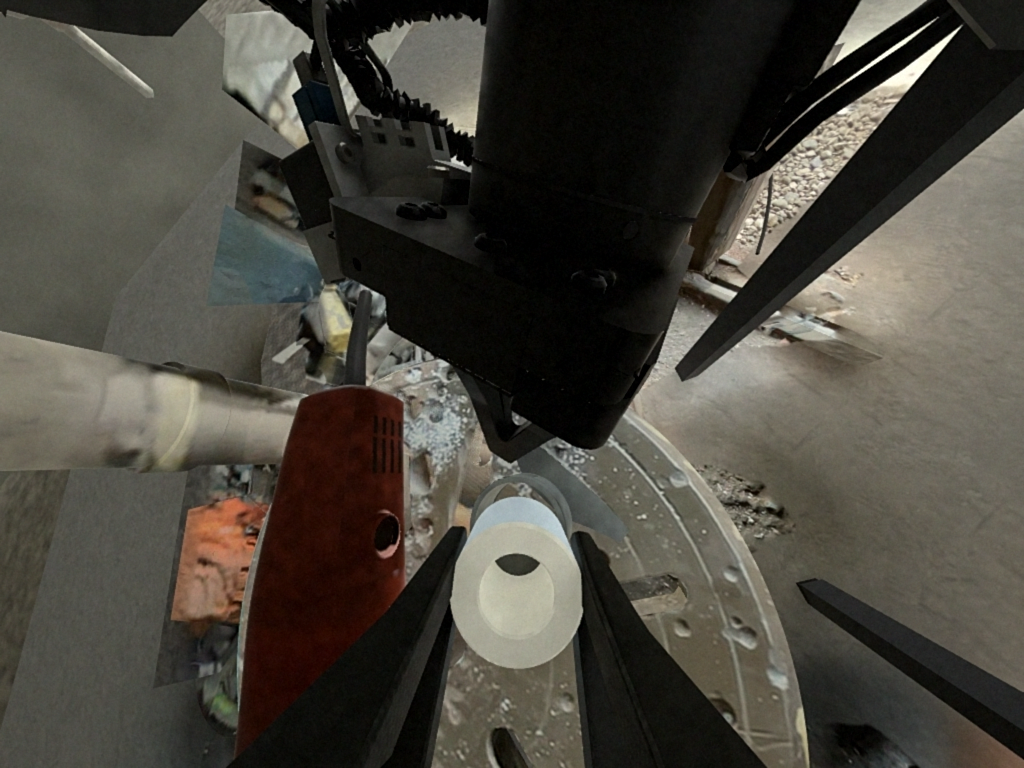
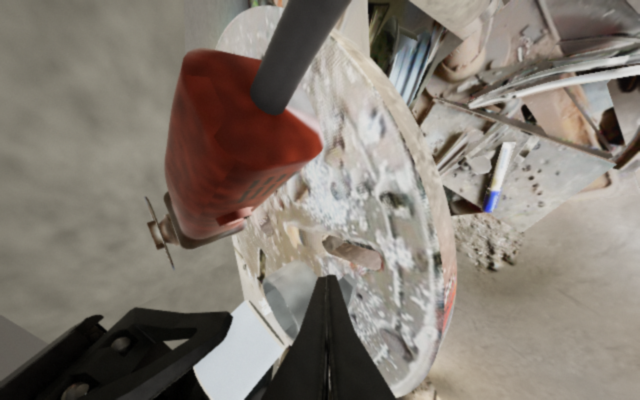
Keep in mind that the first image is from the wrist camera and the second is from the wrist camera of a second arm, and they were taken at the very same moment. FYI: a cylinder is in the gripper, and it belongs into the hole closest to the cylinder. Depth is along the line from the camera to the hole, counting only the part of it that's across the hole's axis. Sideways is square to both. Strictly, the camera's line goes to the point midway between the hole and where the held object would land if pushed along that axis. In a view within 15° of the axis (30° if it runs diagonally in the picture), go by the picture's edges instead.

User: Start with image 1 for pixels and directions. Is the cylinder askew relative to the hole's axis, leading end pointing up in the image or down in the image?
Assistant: Up

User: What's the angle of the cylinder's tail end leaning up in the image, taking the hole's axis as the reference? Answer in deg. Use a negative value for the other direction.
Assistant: -5

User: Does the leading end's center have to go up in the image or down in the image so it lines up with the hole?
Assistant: Up

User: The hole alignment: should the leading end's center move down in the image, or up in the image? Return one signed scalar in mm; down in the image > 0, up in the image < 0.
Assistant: -3.6

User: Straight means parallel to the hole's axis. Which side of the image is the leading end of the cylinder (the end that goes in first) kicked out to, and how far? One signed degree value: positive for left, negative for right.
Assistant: 14°

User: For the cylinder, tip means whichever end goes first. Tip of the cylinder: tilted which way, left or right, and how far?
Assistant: 14° to the left

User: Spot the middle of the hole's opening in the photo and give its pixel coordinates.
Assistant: (515, 528)

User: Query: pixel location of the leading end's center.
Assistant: (517, 545)

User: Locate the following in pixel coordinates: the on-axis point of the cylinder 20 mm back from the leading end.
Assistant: (517, 572)

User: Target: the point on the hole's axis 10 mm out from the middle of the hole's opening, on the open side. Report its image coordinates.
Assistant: (508, 535)

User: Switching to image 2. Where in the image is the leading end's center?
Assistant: (266, 321)

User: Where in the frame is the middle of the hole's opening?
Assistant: (279, 309)

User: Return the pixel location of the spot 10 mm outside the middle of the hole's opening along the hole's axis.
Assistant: (263, 321)

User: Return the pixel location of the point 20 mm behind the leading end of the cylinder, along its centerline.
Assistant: (235, 354)

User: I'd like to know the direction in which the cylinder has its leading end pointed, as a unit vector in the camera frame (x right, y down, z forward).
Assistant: [0.67, -0.55, 0.50]

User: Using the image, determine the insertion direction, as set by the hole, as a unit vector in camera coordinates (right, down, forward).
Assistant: [0.73, -0.31, 0.61]

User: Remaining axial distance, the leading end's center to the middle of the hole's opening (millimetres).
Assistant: 8.1 mm

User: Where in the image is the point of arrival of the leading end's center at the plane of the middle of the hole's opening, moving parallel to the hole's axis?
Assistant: (278, 312)

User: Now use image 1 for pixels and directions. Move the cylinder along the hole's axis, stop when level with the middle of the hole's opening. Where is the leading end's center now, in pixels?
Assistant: (523, 539)

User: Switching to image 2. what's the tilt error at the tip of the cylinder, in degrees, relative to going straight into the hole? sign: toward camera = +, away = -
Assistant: +11°

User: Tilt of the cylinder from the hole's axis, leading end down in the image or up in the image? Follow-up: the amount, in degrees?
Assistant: 10 degrees up

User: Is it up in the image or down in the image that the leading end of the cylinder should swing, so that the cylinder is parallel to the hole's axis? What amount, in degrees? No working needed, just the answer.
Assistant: 10 degrees down
